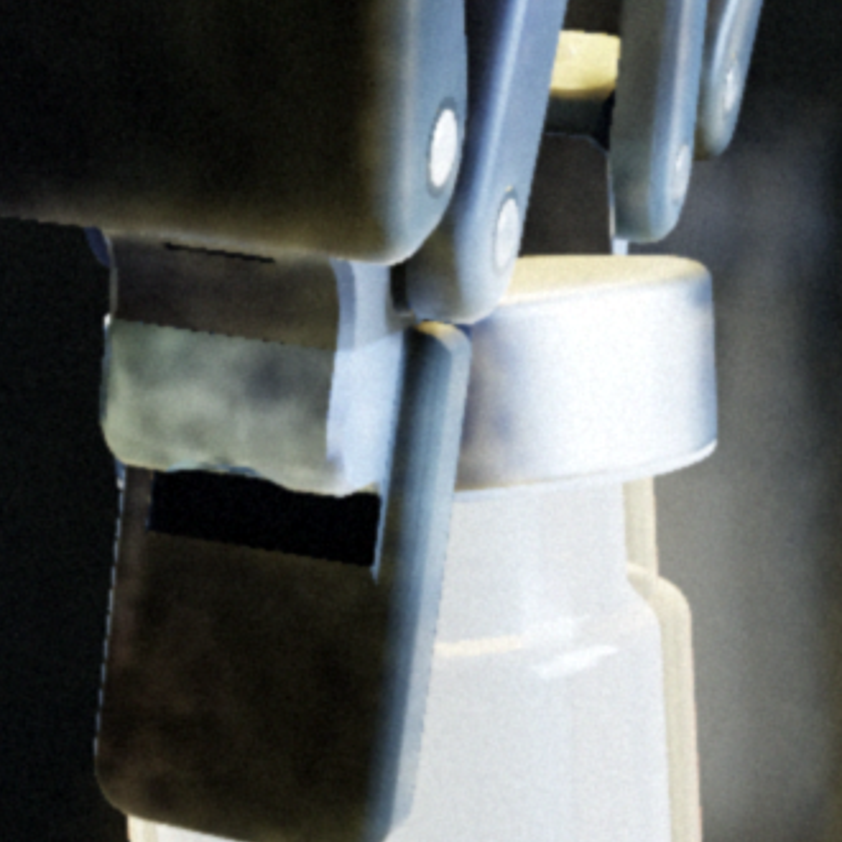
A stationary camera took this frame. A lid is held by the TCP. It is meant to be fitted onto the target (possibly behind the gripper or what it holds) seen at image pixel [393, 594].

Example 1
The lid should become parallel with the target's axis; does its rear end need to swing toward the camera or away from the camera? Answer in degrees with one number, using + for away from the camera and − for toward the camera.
0
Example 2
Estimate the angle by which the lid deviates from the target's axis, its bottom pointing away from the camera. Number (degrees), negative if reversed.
0
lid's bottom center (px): (410, 463)
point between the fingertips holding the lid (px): (342, 764)
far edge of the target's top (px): (391, 550)
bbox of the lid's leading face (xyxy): [117, 423, 715, 511]
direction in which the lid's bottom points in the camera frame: [0.09, 0.98, 0.17]
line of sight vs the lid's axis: 82°
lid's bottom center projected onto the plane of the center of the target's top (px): (418, 595)
